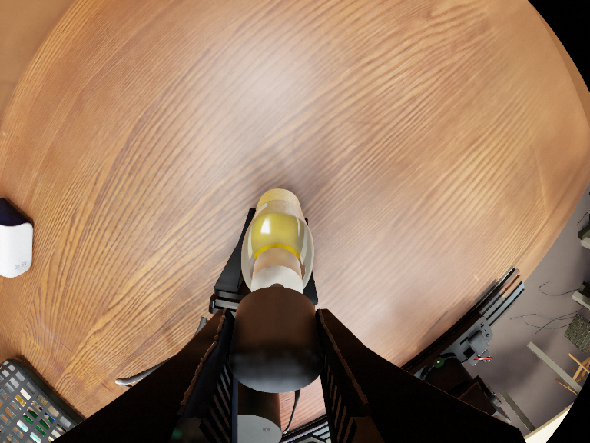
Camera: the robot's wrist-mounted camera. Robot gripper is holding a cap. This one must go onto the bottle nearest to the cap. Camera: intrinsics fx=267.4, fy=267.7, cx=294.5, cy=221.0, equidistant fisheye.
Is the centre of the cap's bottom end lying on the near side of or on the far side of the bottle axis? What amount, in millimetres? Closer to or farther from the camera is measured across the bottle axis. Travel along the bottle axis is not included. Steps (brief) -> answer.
Leading end at (276, 318), bottle at (276, 290)
Gap along the axis ≈ 28.0 mm
Pushed straight on, it lands at (276, 286)
Its miss has a component of 3.8 px to the near side
Scale that way ≈ 1.77 px/mm
Offset = 3.8 / 1.77 = 2.1 mm
Answer: 2.1 mm to the near side
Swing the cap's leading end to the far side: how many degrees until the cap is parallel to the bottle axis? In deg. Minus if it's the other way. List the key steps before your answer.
Leading end at (276, 318)
20 mm back along its center line: (275, 357)
If it were straight, that would be at (275, 351)
The difference has a component of 6.2 px to the far side
At about 2.11 px/mm, that's 6.2 / 2.11 = 2.9 mm
Its rear end leans asin(2.9 / 20) = 8° that way, so its leading end points to the near side
Answer: 8
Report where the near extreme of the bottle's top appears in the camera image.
(277, 266)
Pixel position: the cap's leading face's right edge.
(316, 318)
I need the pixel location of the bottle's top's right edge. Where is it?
(303, 290)
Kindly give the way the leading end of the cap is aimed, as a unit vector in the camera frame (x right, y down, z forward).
[-0.05, -0.38, 0.92]
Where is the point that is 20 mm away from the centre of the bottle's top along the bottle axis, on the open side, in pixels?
(276, 312)
